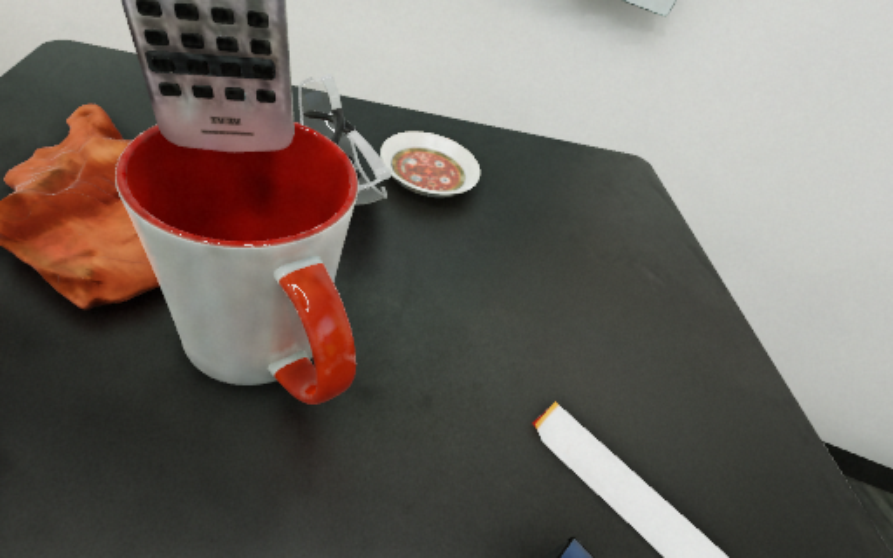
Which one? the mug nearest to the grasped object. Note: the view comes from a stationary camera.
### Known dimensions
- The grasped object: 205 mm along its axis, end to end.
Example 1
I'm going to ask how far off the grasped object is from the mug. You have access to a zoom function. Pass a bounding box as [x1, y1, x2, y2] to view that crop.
[0, 0, 460, 460]
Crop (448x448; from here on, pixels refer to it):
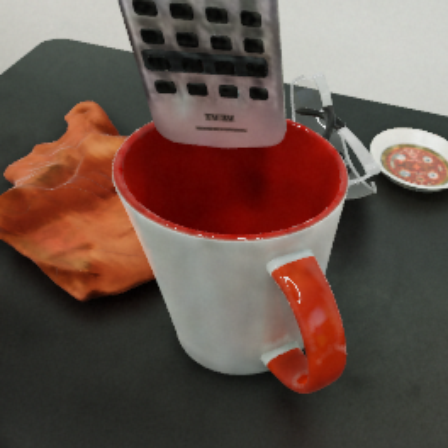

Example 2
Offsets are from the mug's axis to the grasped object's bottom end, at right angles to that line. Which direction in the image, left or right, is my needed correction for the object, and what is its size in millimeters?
Right, 3.9 mm

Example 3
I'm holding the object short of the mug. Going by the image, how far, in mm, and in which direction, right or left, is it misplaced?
3.9 mm, left

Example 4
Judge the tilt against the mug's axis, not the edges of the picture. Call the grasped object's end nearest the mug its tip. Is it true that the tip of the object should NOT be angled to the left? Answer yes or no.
no

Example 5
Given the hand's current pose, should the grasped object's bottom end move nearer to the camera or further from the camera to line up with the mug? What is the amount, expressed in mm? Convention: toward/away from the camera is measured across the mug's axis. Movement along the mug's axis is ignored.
nearer, 8.6 mm

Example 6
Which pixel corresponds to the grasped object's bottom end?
(228, 140)

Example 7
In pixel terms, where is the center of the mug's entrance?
(240, 164)

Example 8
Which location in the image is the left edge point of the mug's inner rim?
(120, 161)

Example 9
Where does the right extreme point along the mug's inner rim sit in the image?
(341, 166)

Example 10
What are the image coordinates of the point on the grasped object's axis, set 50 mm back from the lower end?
(205, 11)

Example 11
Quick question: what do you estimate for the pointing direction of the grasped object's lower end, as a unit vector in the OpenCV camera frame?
[-0.17, 0.66, 0.73]

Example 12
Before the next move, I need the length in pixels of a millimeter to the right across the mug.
2.6

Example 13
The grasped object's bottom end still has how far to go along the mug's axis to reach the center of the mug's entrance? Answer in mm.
5.6 mm

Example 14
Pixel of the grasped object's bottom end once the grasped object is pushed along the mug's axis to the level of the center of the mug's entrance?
(229, 151)

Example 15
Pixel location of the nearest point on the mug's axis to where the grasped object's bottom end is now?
(239, 152)
